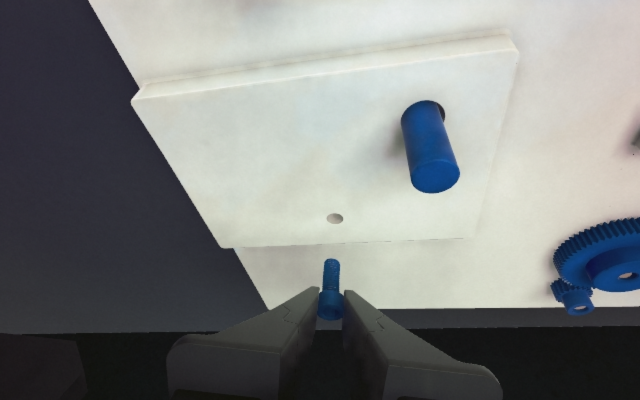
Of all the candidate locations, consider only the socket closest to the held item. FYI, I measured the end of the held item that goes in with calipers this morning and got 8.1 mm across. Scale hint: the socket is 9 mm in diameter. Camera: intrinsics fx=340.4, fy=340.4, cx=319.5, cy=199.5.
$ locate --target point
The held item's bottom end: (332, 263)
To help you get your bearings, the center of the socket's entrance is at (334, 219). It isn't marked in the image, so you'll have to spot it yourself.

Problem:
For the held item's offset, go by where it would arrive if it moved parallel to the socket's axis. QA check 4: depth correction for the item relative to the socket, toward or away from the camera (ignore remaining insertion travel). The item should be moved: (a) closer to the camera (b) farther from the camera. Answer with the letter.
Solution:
a

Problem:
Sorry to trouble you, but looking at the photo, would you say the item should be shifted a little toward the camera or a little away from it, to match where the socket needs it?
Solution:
toward

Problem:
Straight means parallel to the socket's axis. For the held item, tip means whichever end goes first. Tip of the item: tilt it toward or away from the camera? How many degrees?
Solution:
Toward, 8°

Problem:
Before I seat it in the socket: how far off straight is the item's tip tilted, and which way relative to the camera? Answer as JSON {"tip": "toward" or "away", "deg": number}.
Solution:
{"tip": "away", "deg": 8}

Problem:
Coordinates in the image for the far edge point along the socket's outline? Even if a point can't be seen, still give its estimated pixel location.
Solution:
(334, 224)

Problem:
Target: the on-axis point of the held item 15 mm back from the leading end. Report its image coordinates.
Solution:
(331, 288)

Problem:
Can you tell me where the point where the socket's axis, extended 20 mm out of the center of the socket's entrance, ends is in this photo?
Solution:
(333, 249)

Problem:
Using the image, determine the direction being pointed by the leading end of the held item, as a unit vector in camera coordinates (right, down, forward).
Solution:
[0.06, -0.63, 0.78]

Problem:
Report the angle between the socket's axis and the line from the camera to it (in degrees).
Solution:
50

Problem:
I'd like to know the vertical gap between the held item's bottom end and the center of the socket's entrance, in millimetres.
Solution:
27.6

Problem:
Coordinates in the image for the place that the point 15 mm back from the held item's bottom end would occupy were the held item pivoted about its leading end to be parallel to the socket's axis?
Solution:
(330, 290)

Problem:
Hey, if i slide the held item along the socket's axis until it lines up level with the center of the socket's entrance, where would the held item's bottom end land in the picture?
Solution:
(334, 221)

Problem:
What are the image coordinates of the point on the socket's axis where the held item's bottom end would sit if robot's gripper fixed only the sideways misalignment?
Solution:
(332, 261)
